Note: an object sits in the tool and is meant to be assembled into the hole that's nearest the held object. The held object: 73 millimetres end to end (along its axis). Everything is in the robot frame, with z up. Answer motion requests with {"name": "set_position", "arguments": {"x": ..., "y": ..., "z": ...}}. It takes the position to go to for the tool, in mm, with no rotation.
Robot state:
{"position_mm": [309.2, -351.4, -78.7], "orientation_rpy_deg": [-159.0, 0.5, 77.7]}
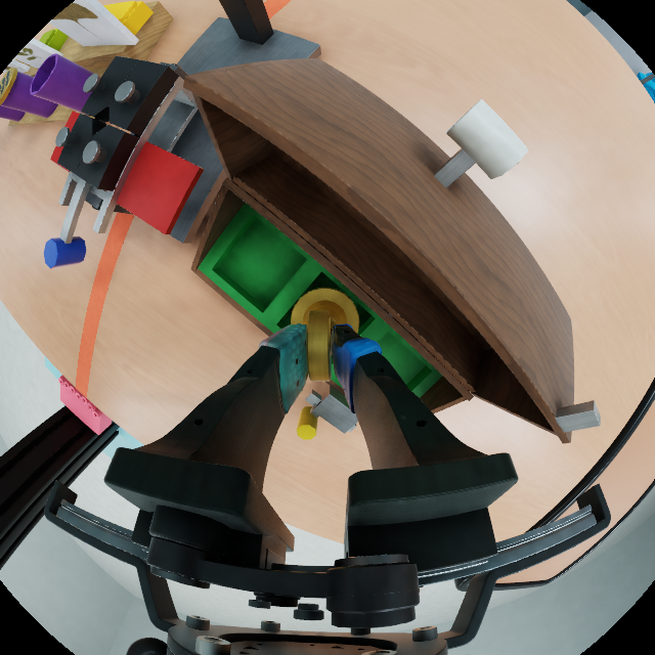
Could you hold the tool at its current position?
{"name": "set_position", "arguments": {"x": 309.2, "y": -351.4, "z": -78.7}}
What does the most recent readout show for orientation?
[-159.0, 0.5, 77.7]
